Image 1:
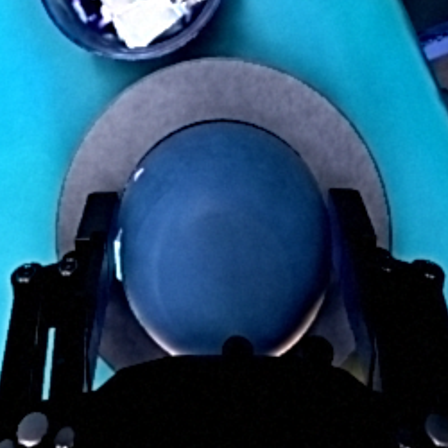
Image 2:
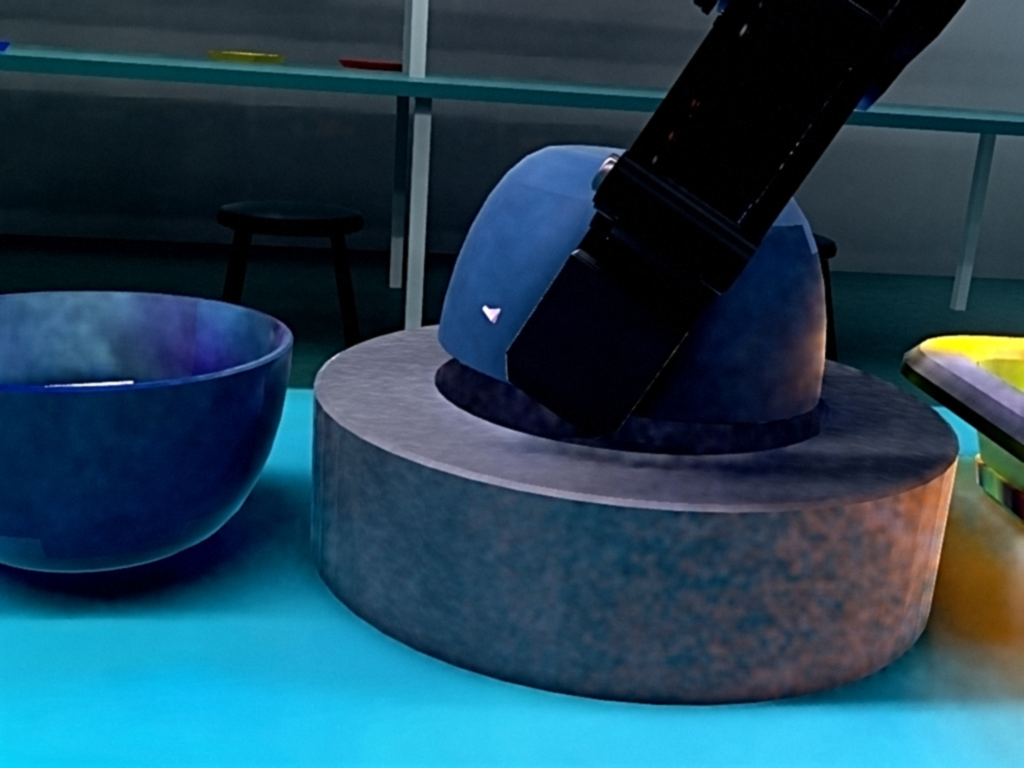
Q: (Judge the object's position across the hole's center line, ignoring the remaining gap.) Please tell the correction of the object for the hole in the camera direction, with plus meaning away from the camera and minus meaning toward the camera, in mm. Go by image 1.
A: +1 mm

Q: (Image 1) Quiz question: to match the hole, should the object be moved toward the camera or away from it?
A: Away from it

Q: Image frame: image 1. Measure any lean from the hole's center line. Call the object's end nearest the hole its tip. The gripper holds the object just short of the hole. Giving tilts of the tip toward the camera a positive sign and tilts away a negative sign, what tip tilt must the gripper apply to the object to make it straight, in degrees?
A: -4°

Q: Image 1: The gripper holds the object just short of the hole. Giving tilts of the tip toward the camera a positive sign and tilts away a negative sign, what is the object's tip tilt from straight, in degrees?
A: +4°
